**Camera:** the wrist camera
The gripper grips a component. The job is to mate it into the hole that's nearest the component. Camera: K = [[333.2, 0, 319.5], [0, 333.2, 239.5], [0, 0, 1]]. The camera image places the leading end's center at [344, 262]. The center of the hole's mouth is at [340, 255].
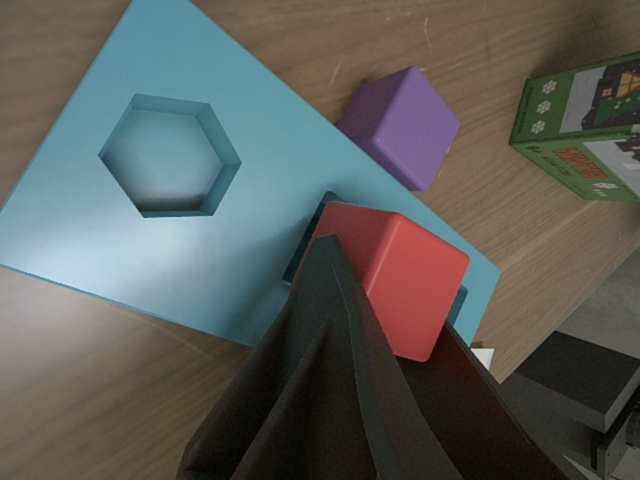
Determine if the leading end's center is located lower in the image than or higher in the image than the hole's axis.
lower
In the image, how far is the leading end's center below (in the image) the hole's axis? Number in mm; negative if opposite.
2.5
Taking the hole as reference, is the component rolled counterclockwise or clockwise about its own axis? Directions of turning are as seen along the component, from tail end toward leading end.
counterclockwise
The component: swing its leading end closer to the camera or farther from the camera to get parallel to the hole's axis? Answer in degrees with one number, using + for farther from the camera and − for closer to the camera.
-0.7
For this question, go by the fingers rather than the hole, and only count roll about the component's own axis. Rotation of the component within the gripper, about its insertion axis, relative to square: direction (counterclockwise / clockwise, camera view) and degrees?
counterclockwise, 2.0°
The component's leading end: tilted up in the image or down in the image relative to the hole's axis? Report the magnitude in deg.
3.0° up
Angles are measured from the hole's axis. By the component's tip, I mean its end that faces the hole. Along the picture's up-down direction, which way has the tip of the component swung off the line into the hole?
Upward
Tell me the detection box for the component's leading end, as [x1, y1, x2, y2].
[284, 198, 394, 318]
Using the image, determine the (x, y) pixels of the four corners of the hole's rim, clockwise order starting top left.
[327, 188], [391, 234], [352, 315], [279, 281]
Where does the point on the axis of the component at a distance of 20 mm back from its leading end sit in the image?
[373, 276]
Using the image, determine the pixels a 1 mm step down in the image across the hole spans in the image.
2.3
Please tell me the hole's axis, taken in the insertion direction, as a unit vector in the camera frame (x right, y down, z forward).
[-0.52, -0.15, 0.84]
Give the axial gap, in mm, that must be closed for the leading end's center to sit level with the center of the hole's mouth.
3.8 mm
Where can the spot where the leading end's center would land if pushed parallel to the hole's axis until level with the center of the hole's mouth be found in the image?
[339, 261]
